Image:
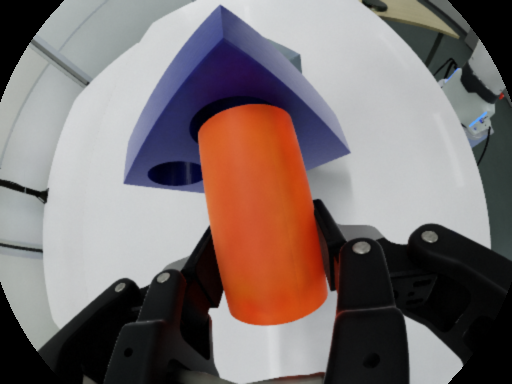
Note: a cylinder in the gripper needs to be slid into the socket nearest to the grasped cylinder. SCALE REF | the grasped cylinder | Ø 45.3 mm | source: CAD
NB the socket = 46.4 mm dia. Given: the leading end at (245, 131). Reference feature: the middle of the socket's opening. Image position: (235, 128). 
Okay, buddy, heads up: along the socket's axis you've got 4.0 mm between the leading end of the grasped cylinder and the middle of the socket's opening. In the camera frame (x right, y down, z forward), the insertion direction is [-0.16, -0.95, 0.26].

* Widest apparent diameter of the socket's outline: 93 px
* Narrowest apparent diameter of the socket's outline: 54 px
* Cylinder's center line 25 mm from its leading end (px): (255, 180)
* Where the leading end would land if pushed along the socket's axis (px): (244, 124)
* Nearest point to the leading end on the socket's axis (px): (236, 135)
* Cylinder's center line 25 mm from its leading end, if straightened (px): (253, 179)
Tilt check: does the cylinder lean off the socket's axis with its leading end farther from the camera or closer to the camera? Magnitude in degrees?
7° closer
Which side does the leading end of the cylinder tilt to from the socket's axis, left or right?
Left
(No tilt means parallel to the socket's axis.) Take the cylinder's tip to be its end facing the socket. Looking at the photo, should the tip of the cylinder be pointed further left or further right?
It should be pointed further right.
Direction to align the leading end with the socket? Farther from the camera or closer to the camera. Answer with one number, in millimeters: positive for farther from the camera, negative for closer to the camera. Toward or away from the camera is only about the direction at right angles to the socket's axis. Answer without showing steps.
2
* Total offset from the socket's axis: 5 mm
